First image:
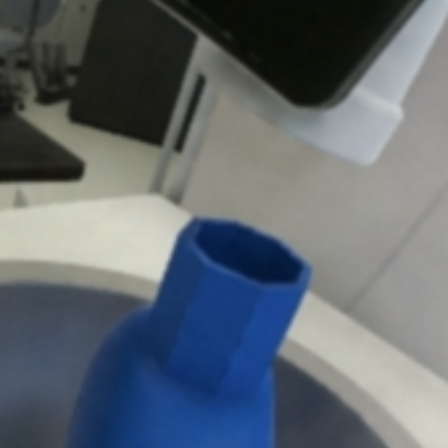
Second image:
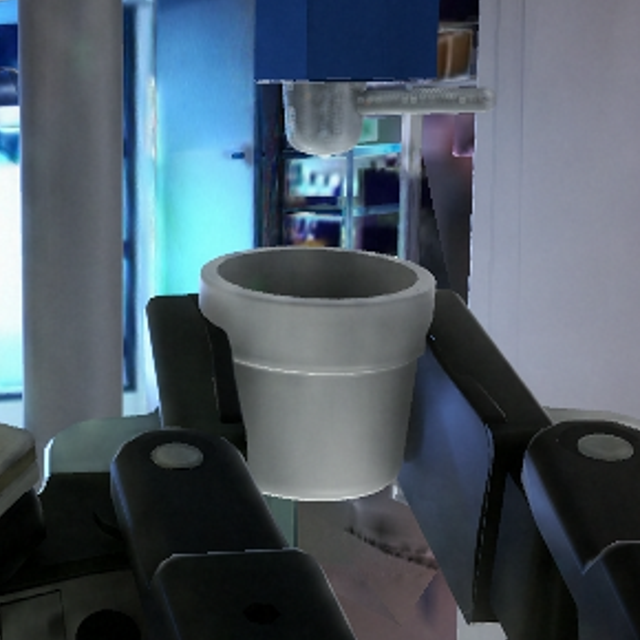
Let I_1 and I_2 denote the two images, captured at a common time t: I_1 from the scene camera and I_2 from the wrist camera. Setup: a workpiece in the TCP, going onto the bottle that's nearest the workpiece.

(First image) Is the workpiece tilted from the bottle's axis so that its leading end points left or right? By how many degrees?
9° left

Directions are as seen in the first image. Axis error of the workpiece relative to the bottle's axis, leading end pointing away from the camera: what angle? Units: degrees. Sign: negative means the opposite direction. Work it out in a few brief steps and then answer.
If it were straight, the workpiece would be seen about 82° from end-on
It's seen about 80° from end-on
Its back end leans 82 - 80 = 2° towards the camera, so its leading end points away from the camera
Answer: 2

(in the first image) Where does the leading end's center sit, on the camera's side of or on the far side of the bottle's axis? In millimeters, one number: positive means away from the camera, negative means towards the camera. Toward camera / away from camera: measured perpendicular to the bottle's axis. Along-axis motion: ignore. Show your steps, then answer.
The first image: leading end at [285, 109], bottle at [248, 250]
The second image: leading end at [316, 272], bottle at [343, 81]
Let g be the gap along the axis, d the offset away from the first image's camera, and s the offset to the right in the first image
s ≈ -2.3 mm
In the first image it looks 18.1 mm out along the axis: 0.93 g + 0.37 d + 0.01 s = 18.1
In the second image it looks -2.5 mm across the axis (right is positive): 1.0 d + 0.04 s = -2.5
Solving: g = 20.4 mm, d = -2.4 mm
Answer: -2.4
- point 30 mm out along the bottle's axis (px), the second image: [337, 355]
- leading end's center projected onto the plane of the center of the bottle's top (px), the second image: [319, 81]
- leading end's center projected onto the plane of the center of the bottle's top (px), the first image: [230, 250]
